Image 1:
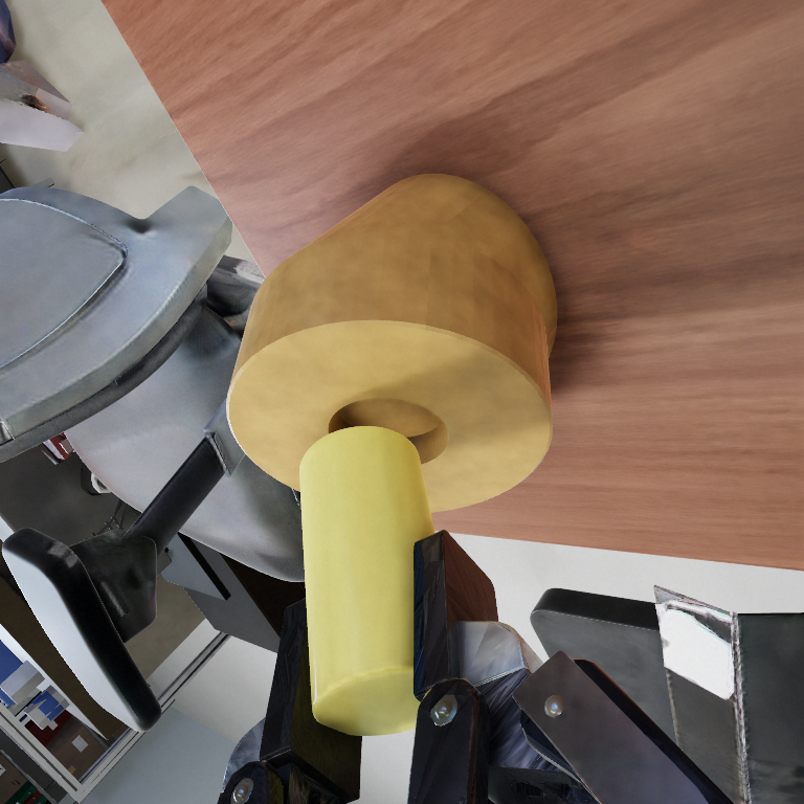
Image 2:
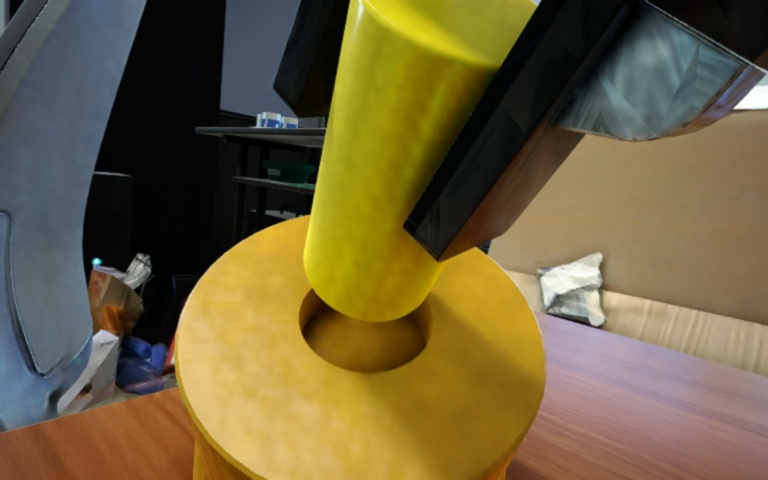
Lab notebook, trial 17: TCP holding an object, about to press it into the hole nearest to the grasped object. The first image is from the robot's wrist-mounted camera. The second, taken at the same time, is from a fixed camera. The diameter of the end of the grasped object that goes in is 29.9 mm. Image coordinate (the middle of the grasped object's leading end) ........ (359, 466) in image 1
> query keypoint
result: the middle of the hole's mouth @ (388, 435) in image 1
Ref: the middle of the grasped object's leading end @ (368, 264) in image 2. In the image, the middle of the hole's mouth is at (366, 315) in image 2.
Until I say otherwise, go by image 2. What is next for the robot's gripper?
Swing the object's rear end 10° left and 10° farther from the camera, pivoting on its leading end. Move the object 0.8 mm right and 6.3 mm closer to the camera. Then guide it straight in.
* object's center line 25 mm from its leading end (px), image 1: (371, 550)
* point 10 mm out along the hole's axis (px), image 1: (385, 468)
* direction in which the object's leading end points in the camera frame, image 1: [-0.14, -0.70, 0.70]
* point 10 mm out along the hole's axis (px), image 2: (370, 285)
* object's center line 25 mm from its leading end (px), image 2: (398, 188)
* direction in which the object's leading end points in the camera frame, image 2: [-0.25, 0.62, 0.75]
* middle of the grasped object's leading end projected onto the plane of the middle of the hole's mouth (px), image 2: (365, 295)
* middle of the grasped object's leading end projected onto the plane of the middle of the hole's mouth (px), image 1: (363, 433)
